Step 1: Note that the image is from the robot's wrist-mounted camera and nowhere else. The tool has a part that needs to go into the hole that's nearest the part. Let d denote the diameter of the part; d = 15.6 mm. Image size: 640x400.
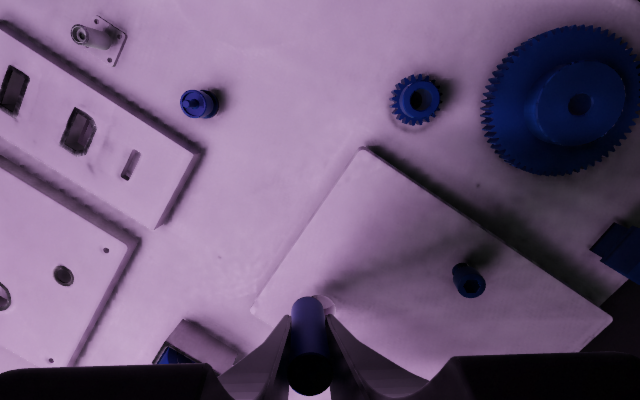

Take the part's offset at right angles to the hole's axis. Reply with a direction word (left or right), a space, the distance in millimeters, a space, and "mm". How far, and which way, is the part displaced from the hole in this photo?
left 5.6 mm
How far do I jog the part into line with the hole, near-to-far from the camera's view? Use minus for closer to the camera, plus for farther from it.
+7.6 mm
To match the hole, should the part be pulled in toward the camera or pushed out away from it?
Pushed out
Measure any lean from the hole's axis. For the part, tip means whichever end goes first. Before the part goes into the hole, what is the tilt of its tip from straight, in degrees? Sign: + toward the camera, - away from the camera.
-11°
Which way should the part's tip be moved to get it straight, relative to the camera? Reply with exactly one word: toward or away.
toward
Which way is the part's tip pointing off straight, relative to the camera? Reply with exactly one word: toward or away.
away
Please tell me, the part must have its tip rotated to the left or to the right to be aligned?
To the right.
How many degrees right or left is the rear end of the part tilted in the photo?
7° right.
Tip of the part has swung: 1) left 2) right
1
